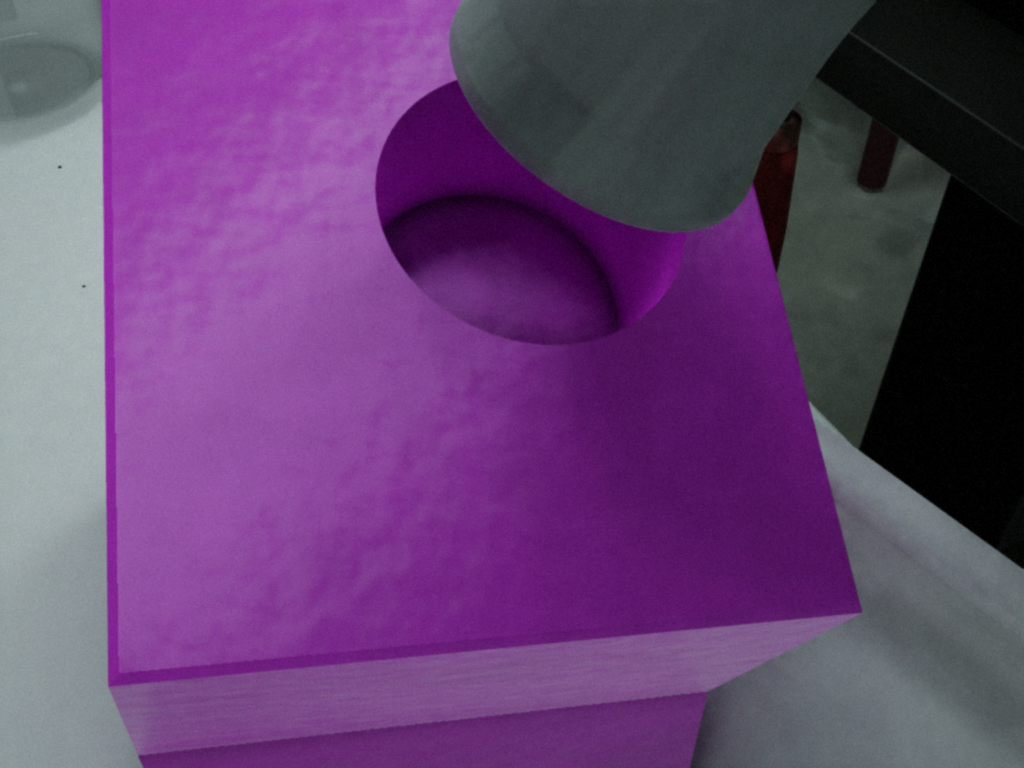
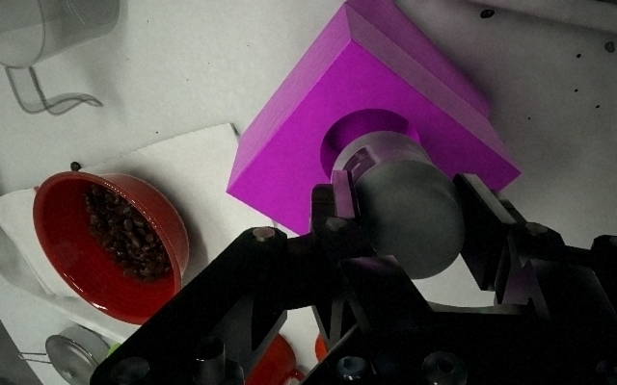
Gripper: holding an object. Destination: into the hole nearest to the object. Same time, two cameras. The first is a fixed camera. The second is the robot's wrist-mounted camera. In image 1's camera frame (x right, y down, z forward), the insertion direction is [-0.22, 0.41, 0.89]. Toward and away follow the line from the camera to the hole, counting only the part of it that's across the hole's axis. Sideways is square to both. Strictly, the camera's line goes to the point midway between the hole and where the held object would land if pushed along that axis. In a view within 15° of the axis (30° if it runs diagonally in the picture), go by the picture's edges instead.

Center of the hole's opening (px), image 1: [534, 201]
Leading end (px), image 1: [599, 107]
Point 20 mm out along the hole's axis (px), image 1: [569, 120]
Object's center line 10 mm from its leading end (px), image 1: [640, 49]
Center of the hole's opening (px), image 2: [370, 154]
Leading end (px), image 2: [382, 181]
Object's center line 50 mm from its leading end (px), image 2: [404, 216]
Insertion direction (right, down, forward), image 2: [0.02, -0.57, 0.82]
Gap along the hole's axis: 24.9 mm
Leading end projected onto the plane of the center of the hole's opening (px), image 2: [376, 152]
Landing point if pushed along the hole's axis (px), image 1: [552, 210]
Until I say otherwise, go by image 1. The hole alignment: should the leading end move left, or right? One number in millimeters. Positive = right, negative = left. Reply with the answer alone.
-3.0
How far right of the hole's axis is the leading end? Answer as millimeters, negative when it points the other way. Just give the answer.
3.0
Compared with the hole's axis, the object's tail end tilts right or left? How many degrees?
Right, 9°
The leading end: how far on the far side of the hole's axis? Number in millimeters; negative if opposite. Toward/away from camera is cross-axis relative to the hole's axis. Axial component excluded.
-0.1
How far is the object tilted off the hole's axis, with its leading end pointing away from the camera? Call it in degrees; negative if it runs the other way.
-18
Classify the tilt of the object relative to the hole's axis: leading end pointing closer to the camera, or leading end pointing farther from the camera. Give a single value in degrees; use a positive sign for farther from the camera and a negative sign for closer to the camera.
-18
